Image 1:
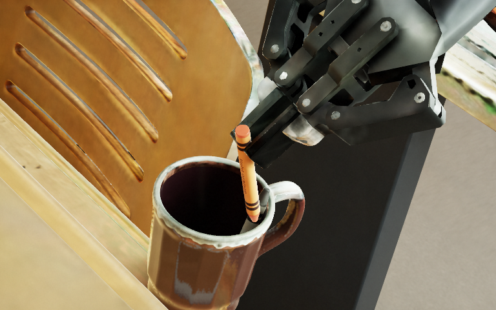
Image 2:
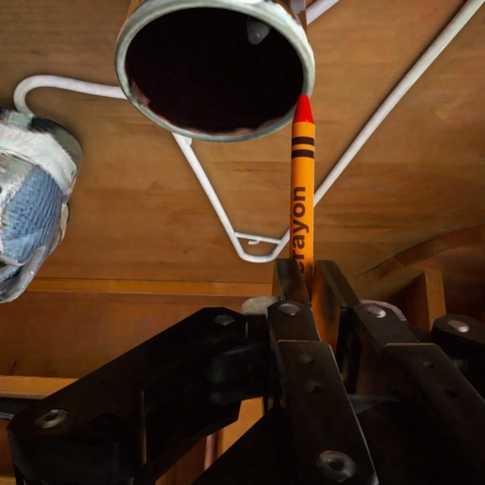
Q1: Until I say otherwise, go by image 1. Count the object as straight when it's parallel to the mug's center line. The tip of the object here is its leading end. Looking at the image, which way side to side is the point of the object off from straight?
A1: Right
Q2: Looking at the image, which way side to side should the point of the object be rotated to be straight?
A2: Left
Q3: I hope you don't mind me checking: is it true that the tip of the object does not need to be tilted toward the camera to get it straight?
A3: No
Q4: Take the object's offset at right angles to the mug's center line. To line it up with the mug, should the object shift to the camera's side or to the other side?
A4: the other side
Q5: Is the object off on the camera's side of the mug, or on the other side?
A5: the camera's side
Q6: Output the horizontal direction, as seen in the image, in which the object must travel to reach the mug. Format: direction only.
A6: left
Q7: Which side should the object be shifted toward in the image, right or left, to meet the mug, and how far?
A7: Left, 26 mm
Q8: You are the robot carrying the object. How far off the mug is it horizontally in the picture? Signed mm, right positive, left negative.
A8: +26 mm
